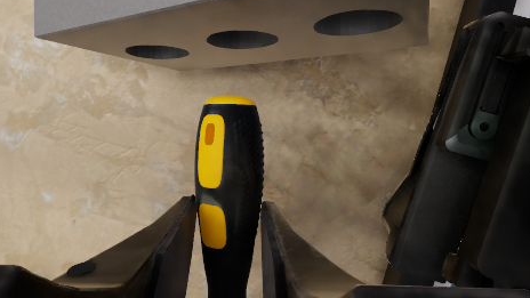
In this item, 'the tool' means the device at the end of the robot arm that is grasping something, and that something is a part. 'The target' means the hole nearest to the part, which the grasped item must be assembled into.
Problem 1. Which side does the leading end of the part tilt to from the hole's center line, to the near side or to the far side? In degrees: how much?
1 degree to the near side

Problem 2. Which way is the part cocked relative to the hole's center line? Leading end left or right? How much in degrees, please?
1 degree right

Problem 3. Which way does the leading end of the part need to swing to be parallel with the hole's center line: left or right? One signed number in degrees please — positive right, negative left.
-1

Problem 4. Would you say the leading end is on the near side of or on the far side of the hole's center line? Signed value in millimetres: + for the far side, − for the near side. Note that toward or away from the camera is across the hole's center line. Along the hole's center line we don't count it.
-7.7

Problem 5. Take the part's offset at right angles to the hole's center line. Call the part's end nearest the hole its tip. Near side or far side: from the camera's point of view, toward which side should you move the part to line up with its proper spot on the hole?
Far side
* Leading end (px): [230, 95]
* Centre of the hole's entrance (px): [242, 40]
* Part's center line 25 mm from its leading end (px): [229, 155]
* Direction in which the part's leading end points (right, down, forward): [0.02, -1.00, -0.03]
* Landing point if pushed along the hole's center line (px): [229, 35]
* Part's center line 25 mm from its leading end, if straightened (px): [230, 155]
